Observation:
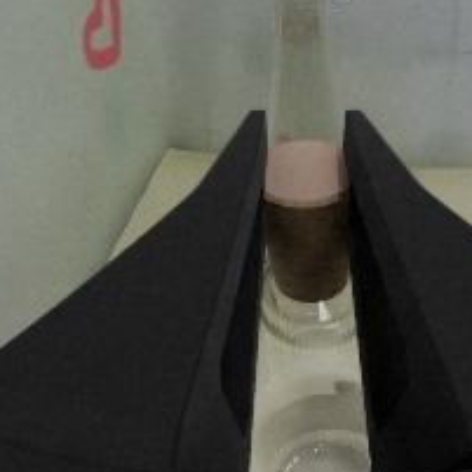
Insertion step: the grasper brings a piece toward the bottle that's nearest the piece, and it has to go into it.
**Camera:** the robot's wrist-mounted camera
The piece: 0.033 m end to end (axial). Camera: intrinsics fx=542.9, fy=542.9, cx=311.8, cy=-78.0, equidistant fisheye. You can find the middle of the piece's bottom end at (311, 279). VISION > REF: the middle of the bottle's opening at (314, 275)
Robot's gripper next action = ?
Tilt the piece's upper end 9.2° nearer to the camera, pivoting on its lower end. Move the piece 5.0 mm further from the camera. Then slide it straight in.

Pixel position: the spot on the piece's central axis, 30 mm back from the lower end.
(306, 181)

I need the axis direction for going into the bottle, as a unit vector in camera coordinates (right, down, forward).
[0.04, 0.94, 0.33]

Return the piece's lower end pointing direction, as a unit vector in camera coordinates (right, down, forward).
[0.03, 0.98, 0.18]

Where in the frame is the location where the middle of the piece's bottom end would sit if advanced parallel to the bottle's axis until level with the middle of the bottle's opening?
(312, 291)

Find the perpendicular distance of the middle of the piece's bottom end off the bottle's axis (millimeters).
5.0 mm
